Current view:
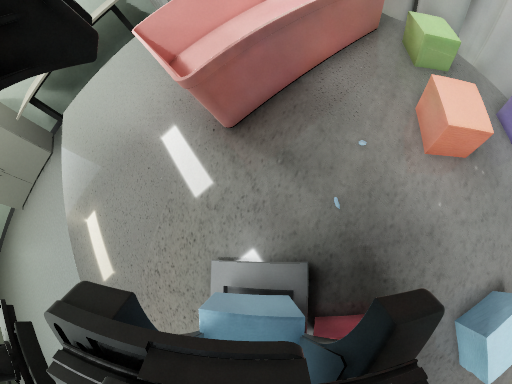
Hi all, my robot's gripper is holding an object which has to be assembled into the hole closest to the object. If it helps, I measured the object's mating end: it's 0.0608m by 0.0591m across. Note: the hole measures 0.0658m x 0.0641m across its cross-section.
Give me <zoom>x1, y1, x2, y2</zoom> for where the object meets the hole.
<zoom>170, 234, 320, 384</zoom>
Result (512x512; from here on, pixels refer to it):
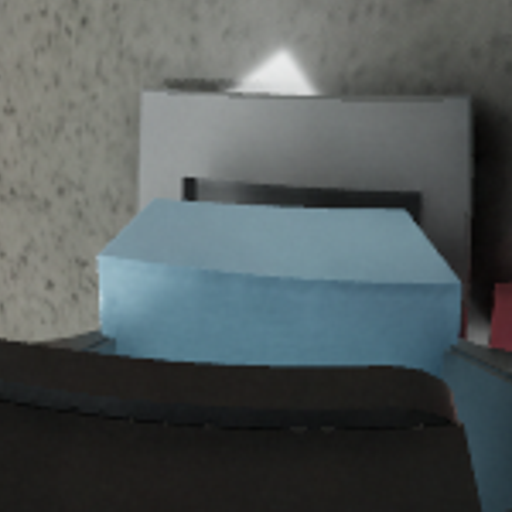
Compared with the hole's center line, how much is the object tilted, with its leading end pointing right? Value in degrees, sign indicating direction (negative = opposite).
-16
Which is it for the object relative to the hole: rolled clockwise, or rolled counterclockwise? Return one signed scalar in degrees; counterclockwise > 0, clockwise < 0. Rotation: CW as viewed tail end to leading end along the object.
-1
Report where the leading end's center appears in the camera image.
[275, 318]
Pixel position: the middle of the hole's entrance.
[295, 299]
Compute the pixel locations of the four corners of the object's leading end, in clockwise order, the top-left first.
[154, 197], [406, 207], [393, 421], [150, 412]
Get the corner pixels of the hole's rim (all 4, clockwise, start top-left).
[183, 176], [422, 189], [413, 414], [181, 385]
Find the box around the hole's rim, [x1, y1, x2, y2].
[181, 176, 422, 414]
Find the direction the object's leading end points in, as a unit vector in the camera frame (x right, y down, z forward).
[-0.01, 0.27, 0.96]
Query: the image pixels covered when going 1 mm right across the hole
3.7
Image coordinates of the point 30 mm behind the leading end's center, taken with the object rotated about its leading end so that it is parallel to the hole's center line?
[232, 358]
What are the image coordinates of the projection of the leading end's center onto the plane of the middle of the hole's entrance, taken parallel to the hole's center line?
[296, 298]
